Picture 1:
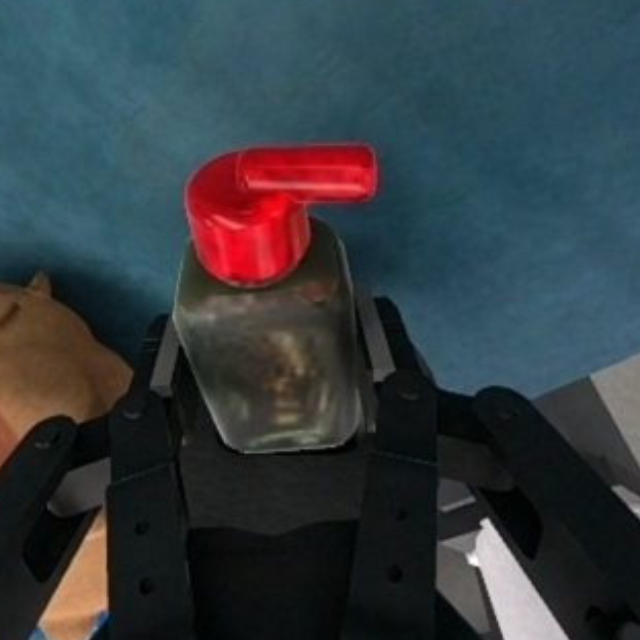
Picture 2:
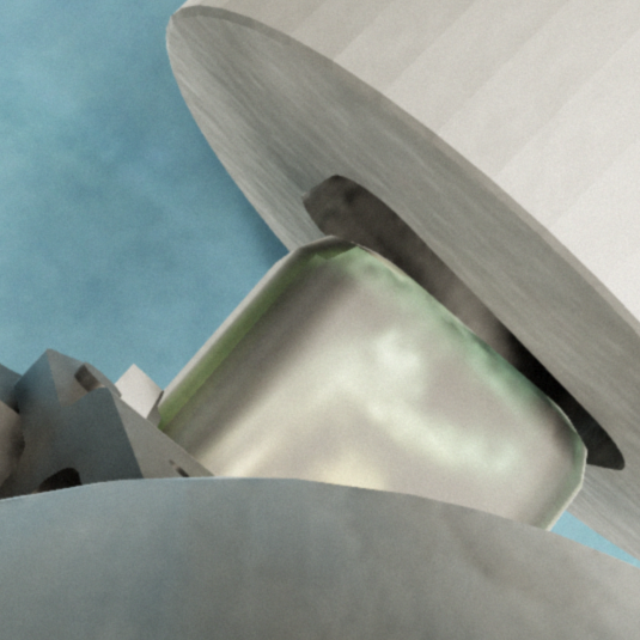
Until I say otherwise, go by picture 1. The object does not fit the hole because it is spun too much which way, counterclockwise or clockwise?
counterclockwise
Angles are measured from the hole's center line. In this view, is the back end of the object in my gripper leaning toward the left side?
Yes
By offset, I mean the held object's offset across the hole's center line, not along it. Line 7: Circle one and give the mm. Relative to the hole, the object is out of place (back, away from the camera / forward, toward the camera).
Forward, toward the camera, 3.8 mm
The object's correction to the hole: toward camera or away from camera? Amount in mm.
Away from camera, 3.8 mm.
